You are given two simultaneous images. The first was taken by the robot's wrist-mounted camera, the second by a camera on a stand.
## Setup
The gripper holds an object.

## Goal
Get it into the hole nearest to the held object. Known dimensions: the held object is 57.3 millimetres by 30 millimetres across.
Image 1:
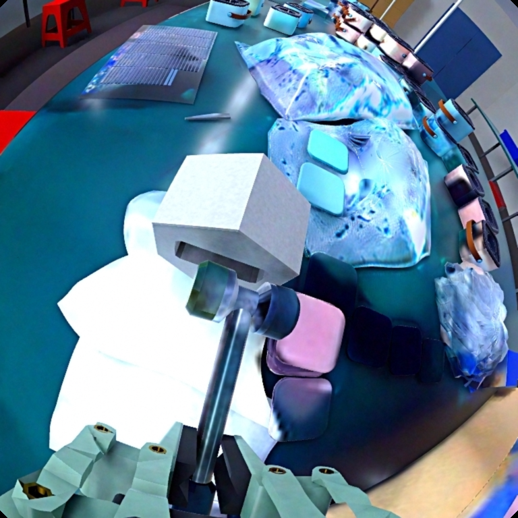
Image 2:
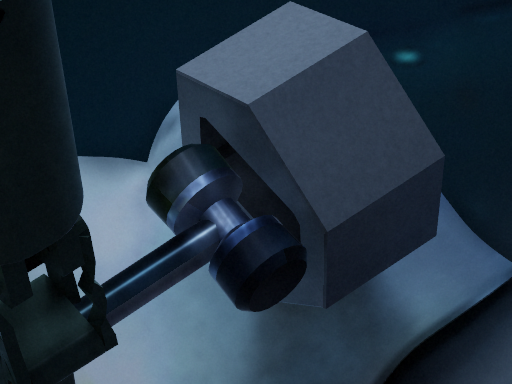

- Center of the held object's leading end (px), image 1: (249, 275)
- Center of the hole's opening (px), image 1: (219, 264)
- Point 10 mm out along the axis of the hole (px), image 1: (214, 279)
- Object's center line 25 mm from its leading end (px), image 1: (238, 320)
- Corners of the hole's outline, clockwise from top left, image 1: (174, 238), (271, 272), (255, 284), (174, 256)
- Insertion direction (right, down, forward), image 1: [0.23, -0.89, 0.39]
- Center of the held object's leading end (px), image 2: (261, 203)
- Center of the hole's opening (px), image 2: (249, 190)
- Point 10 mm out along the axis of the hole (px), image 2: (226, 204)
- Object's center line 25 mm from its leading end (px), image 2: (201, 242)
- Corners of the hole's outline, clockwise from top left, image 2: (198, 110), (300, 220), (300, 269), (202, 161)
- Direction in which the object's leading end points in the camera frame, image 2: [0.79, -0.52, 0.32]
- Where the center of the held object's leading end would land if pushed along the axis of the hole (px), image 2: (278, 192)
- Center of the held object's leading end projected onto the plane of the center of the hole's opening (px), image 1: (252, 264)
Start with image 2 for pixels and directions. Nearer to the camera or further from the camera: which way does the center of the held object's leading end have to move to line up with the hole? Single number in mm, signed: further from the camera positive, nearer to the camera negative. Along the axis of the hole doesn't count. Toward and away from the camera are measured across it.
+24
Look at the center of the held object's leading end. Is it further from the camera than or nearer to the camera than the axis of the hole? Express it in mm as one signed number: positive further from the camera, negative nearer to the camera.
-24
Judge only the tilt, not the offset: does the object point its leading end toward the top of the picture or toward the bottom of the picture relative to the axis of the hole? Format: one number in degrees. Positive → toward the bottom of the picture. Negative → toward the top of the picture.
-1
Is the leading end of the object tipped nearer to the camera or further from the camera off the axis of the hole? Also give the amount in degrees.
1° nearer
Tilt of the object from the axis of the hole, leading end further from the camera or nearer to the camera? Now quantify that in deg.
1° nearer
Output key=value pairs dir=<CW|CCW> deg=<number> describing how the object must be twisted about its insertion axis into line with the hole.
dir=CCW deg=3
